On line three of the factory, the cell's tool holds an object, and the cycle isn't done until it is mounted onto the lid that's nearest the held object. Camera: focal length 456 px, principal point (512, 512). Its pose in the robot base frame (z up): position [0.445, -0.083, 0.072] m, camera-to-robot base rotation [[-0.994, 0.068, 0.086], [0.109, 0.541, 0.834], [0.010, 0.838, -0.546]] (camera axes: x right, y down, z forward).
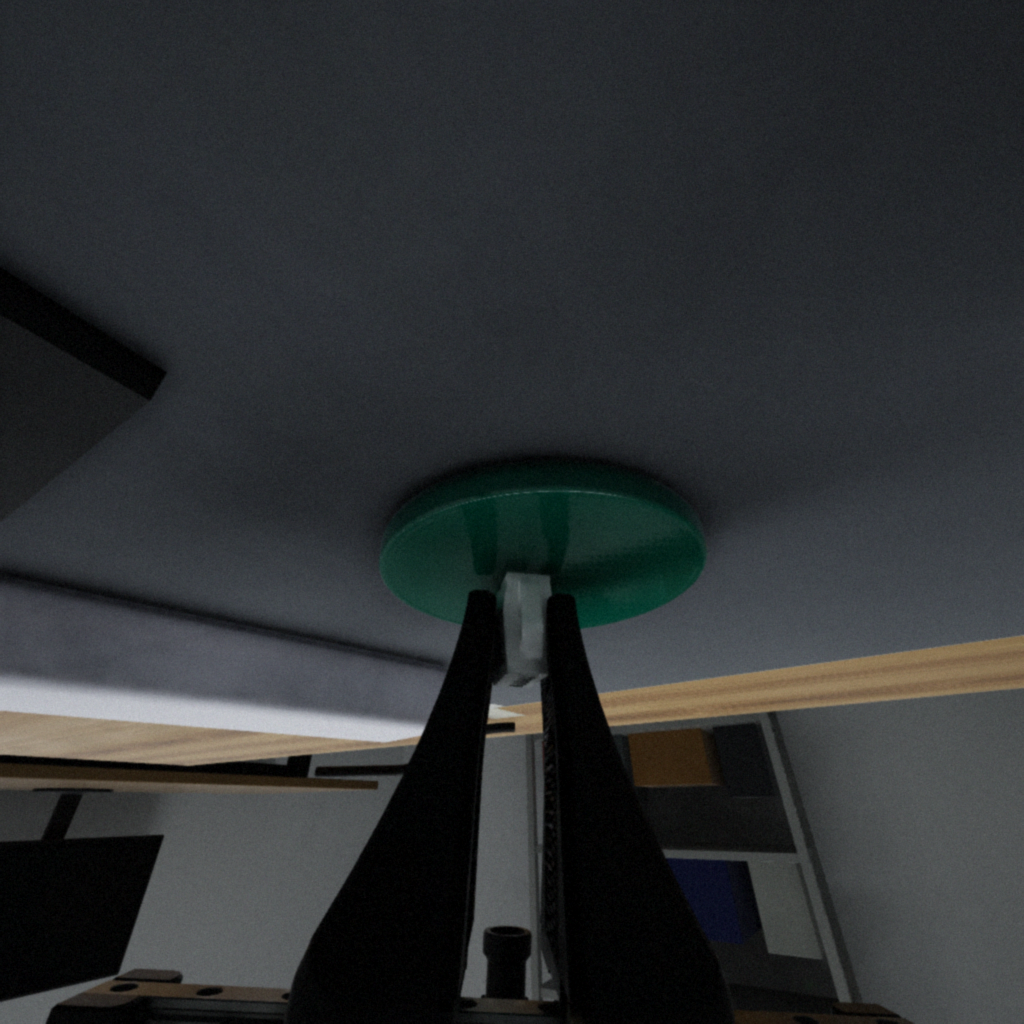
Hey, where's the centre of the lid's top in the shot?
(540, 581)
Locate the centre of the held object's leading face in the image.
(519, 587)
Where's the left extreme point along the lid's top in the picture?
(384, 586)
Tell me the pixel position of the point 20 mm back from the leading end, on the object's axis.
(521, 663)
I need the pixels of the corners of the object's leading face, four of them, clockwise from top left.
(507, 571), (550, 573), (530, 601), (493, 600)
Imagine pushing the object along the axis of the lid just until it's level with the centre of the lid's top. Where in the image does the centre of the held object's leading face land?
(519, 583)
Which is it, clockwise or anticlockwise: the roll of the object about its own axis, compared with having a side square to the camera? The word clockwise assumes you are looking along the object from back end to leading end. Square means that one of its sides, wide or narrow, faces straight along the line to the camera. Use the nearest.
clockwise
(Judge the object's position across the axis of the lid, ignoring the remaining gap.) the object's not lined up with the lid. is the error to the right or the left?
to the left
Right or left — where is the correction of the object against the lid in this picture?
Right
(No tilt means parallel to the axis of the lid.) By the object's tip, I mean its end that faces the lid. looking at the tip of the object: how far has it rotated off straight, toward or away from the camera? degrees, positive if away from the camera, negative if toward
-4.6°
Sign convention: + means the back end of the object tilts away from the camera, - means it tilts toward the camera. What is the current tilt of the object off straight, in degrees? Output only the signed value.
+4.6
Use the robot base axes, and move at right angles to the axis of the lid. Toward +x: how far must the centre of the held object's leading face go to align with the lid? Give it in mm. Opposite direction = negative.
-5.8
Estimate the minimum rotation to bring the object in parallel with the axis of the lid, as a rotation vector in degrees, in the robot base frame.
[5, 0, 0]
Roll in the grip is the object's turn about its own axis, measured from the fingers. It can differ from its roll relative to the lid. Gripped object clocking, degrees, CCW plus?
-9.0°
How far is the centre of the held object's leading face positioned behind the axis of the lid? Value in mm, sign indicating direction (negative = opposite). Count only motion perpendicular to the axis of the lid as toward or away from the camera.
0.5
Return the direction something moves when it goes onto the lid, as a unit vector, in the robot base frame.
[0.00, 0.00, -1.00]
